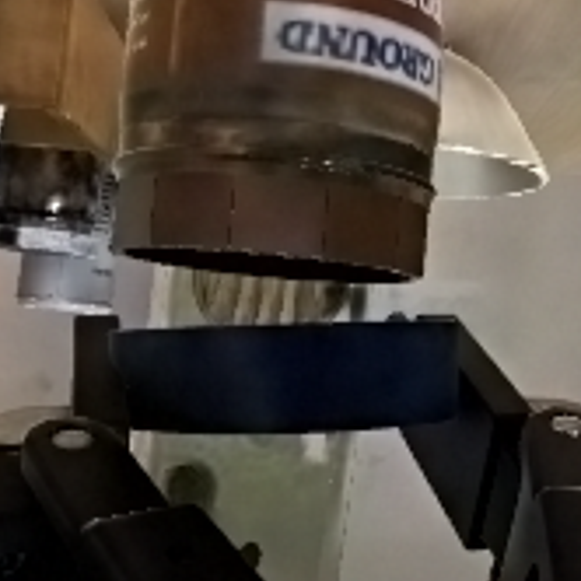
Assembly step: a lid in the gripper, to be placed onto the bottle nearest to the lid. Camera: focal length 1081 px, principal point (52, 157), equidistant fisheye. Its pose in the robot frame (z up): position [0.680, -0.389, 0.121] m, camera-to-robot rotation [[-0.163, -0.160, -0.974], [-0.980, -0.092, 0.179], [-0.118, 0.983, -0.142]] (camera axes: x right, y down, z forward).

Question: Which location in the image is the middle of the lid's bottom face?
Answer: (283, 328)
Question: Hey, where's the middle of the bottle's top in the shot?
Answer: (265, 269)
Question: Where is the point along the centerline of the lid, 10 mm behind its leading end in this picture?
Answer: (284, 397)
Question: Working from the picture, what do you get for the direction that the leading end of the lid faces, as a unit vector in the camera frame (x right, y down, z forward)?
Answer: [0.00, -0.98, 0.18]
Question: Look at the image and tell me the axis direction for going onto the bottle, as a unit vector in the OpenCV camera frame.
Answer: [0.12, -0.98, 0.14]
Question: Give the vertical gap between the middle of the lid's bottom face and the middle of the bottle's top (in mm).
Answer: 8.0
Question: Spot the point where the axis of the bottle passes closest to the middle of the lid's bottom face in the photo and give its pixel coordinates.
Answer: (259, 325)
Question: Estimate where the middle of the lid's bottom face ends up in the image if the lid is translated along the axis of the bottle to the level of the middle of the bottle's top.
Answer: (289, 272)
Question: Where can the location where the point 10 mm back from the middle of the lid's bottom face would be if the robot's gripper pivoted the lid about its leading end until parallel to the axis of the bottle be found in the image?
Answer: (276, 396)
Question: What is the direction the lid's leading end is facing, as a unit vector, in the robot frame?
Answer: [-0.02, 0.13, -0.99]
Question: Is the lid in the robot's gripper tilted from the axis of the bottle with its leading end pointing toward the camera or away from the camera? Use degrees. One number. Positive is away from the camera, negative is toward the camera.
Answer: 1
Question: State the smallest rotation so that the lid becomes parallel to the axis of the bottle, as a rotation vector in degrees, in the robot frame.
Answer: [-7, -1, 0]
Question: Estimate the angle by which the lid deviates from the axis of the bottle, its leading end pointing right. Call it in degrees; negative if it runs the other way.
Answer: -7
